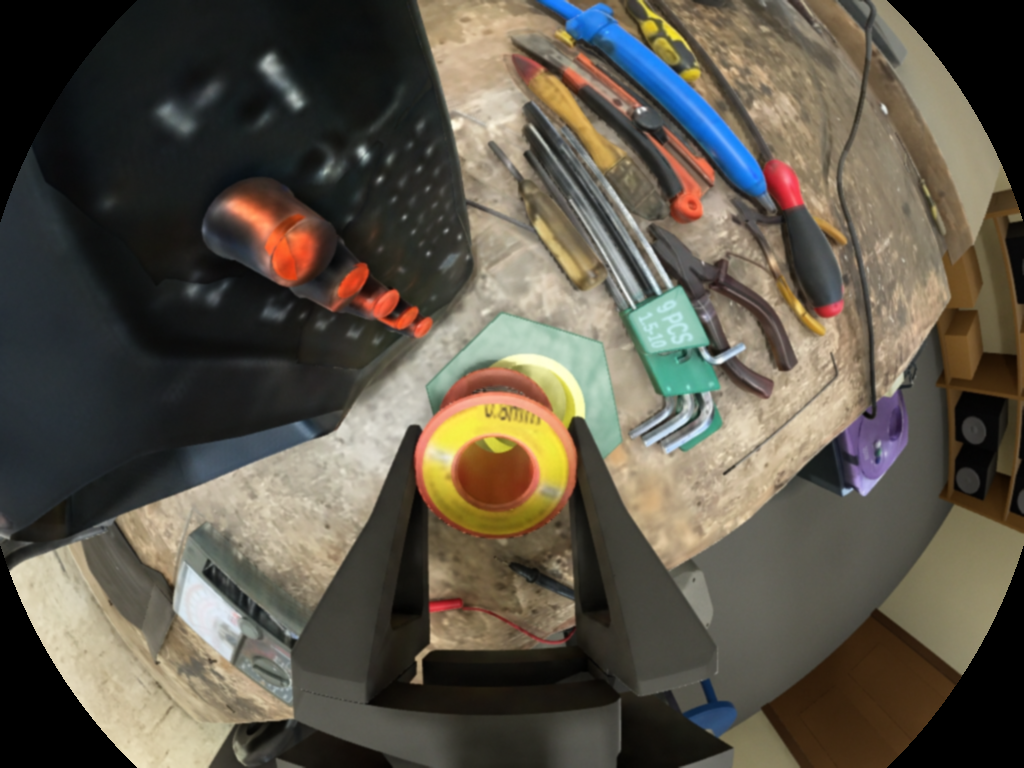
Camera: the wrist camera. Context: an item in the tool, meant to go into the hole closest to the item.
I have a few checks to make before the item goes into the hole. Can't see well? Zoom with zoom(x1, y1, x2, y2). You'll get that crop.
zoom(370, 250, 670, 550)
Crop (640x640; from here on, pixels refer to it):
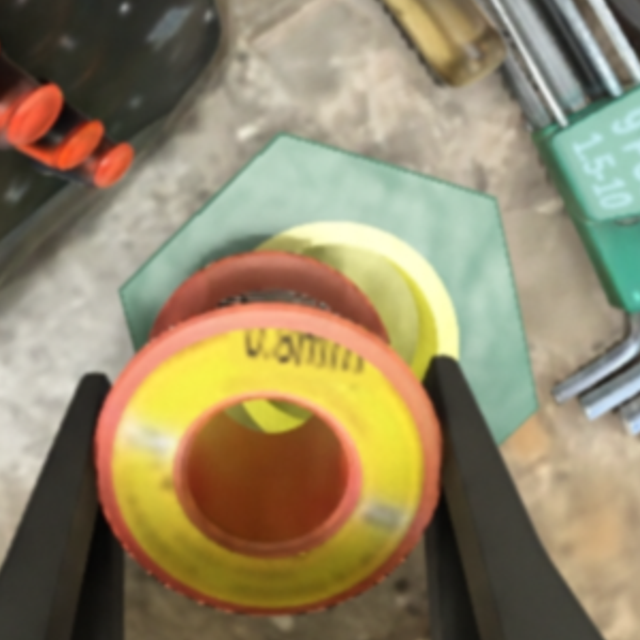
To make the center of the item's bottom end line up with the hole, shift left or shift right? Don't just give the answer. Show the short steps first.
Leading end at (270, 375), hole at (334, 352)
Gap along the axis ≈ 29.0 mm
Pushed straight in, it lands at (272, 347)
Its miss has a component of 62.6 px left
Scale that way ≈ 4.53 px/mm
Offset = 62.6 / 4.53 = 13.8 mm
Final answer: Right
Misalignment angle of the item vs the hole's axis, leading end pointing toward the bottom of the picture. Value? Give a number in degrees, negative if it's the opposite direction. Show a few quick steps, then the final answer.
Leading end at (270, 375)
30 mm back along its center line: (265, 437)
If it were straight, that would be at (266, 419)
The difference has a component of 18.8 px toward the bottom of the picture
At about 6.46 px/mm, that's 18.8 / 6.46 = 2.9 mm
Its rear end leans asin(2.9 / 30) = 6° that way, so its leading end points toward the top of the picture
Final answer: -6
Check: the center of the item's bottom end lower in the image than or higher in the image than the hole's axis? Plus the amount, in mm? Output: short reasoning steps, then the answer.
Leading end at (270, 375), hole at (334, 352)
Gap along the axis ≈ 29.0 mm
Pushed straight in, it lands at (272, 347)
Its miss has a component of 5.9 px toward the top of the picture
Scale that way ≈ 4.45 px/mm
Offset = 5.9 / 4.45 = 1.3 mm
Final answer: Higher, 1.3 mm
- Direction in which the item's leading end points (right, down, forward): [-0.02, -0.20, 0.98]
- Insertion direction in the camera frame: [-0.02, -0.10, 0.99]
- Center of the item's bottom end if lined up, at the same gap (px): (344, 382)
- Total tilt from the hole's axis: 6 deg
